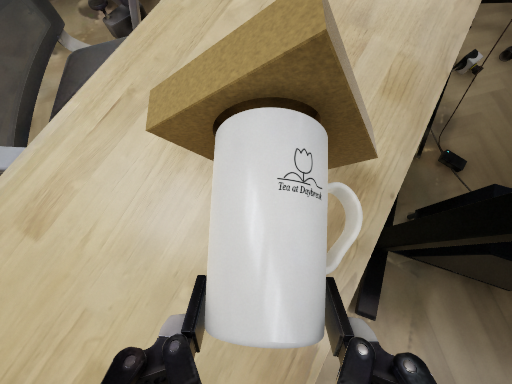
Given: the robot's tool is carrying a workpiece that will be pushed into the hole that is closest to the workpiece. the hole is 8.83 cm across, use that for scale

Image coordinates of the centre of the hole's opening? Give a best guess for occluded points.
[266, 132]

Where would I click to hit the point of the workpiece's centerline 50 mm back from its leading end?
[268, 205]

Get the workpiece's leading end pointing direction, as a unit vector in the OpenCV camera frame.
[0.05, -0.94, 0.35]

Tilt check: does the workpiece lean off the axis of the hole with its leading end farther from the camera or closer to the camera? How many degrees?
farther, 5°

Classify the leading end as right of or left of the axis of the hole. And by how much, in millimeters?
right, 2.6 mm

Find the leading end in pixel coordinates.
[270, 144]

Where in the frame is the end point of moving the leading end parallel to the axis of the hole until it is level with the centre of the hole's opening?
[269, 128]

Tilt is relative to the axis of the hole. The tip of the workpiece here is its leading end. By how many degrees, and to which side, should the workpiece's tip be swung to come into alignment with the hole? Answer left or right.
4 degrees, left

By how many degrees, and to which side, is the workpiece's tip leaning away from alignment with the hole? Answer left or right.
4 degrees, right

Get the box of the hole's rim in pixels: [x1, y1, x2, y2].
[212, 97, 322, 155]

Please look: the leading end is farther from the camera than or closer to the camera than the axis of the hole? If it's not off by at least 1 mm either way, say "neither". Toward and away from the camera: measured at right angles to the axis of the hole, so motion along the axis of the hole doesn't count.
closer

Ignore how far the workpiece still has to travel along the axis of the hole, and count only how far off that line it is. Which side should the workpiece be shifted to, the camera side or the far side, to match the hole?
The far side, 7.2 mm.
